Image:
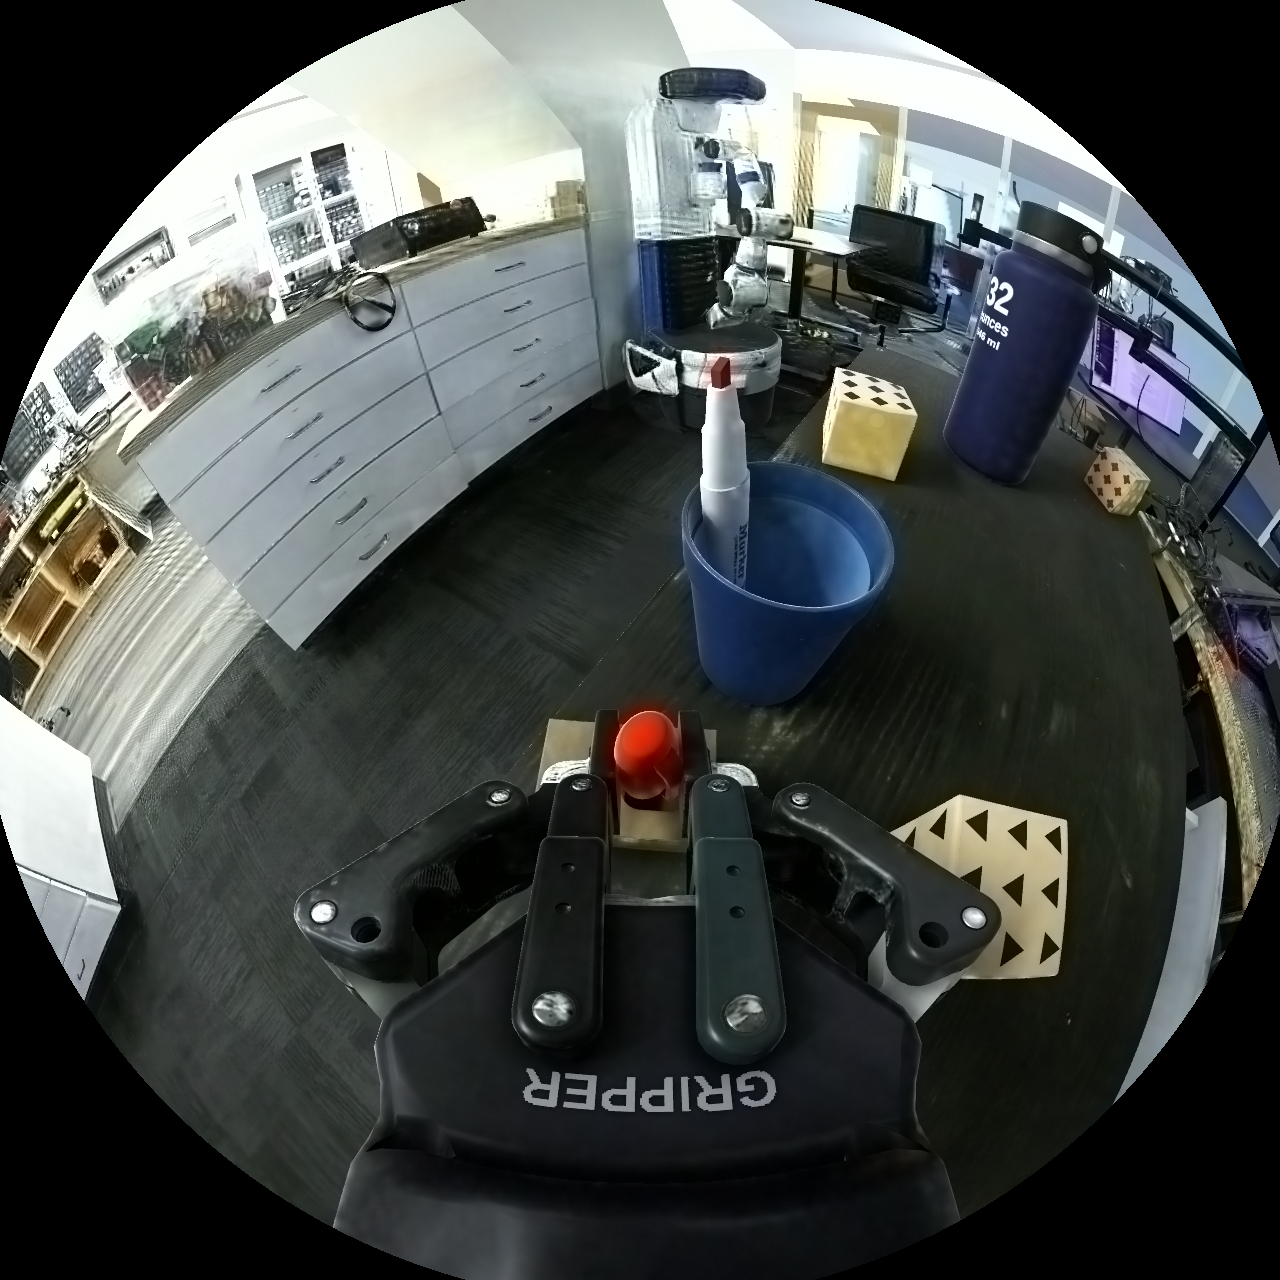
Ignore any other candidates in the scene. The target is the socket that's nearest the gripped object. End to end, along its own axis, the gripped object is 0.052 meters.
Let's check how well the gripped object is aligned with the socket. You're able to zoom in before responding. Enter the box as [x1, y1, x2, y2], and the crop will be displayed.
[560, 640, 770, 850]
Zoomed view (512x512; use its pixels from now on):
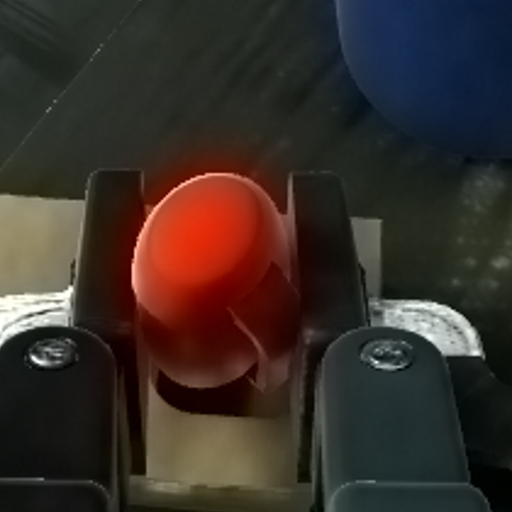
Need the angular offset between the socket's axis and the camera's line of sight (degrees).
16 degrees
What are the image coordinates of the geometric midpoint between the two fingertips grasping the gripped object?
(218, 234)
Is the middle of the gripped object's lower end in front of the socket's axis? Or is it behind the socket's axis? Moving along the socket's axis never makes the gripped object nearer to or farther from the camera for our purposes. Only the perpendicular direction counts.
behind
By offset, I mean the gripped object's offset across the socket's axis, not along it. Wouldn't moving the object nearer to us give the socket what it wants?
Yes
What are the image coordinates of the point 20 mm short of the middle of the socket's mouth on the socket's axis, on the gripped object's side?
(225, 308)
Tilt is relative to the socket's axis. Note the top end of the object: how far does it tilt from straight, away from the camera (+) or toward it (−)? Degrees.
-6°
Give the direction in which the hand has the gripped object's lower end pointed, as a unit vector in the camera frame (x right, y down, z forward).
[0.05, 0.46, 0.89]
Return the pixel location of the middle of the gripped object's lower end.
(227, 331)
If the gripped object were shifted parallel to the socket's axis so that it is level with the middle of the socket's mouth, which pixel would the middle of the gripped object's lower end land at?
(228, 336)
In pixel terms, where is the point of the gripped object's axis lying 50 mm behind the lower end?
(215, 239)
